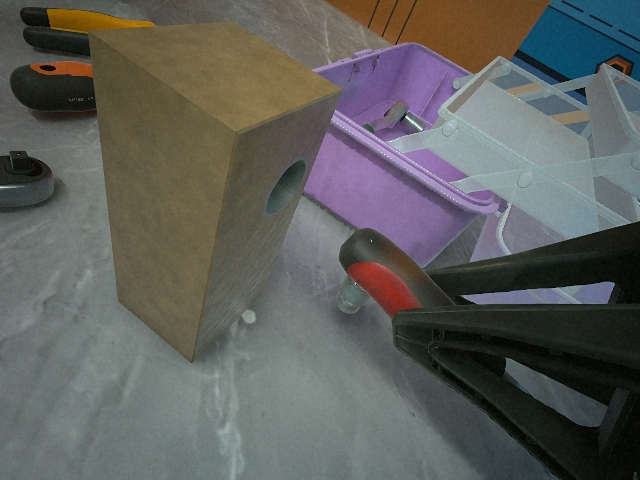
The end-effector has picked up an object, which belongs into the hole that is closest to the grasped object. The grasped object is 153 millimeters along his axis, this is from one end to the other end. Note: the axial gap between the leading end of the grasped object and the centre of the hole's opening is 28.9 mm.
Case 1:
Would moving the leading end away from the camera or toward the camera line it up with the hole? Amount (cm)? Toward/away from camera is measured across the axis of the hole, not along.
toward, 0.15 cm
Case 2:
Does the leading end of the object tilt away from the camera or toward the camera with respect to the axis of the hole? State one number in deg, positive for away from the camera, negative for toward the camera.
-7
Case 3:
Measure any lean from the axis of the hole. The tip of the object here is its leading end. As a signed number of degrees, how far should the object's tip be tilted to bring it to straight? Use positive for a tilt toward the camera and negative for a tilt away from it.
-7°
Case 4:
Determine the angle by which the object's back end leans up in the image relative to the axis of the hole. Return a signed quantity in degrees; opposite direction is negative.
-10
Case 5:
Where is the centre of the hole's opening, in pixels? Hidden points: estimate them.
(286, 187)
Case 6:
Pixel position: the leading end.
(348, 237)
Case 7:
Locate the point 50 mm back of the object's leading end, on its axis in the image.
(450, 337)
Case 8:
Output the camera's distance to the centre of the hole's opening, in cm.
13.0 cm
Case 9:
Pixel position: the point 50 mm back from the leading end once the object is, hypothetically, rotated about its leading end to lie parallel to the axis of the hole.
(471, 323)
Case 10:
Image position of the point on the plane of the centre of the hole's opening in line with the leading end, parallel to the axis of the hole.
(285, 192)
